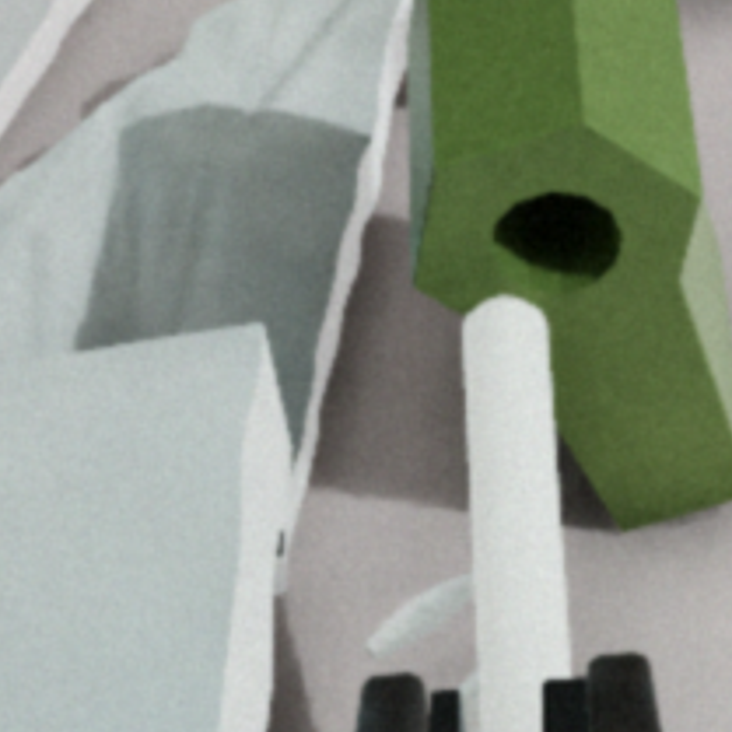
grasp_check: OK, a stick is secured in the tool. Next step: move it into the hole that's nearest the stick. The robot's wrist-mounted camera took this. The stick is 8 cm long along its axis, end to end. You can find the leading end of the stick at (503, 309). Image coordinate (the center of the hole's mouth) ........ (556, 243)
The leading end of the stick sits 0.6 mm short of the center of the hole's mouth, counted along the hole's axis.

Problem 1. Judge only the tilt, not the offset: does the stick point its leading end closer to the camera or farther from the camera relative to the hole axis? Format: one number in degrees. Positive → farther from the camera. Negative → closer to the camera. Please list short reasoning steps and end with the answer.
Leading end at (503, 309)
30 mm back along its center line: (522, 627)
If it were straight, that would be at (518, 575)
The difference has a component of 60.1 px farther from the camera
At about 8.88 px/mm, that's 60.1 / 8.88 = 6.8 mm
Its tail end leans asin(6.8 / 30) = 13° that way, so its leading end points closer to the camera
Answer: -13
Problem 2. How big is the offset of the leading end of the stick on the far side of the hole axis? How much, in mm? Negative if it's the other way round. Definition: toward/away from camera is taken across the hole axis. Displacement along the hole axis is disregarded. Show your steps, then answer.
Leading end at (503, 309), hole at (556, 243)
Gap along the axis ≈ 0.6 mm
Pushed straight in, it lands at (503, 305)
Its miss has a component of 57.8 px farther from the camera
Scale that way ≈ 9.23 px/mm
Offset = 57.8 / 9.23 = 6.3 mm
Answer: 6.3
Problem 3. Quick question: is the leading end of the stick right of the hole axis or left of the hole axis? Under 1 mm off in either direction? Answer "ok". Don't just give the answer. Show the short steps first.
Leading end at (503, 309), hole at (556, 243)
Gap along the axis ≈ 0.6 mm
Pushed straight in, it lands at (503, 305)
Its miss has a component of 56.7 px left
Scale that way ≈ 12.18 px/mm
Offset = 56.7 / 12.18 = 4.7 mm
Answer: left
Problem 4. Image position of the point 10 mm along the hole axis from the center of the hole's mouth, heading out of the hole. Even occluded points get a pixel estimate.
(562, 325)
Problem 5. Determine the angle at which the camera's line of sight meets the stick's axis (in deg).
55
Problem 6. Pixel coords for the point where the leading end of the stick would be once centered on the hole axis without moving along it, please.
(556, 248)
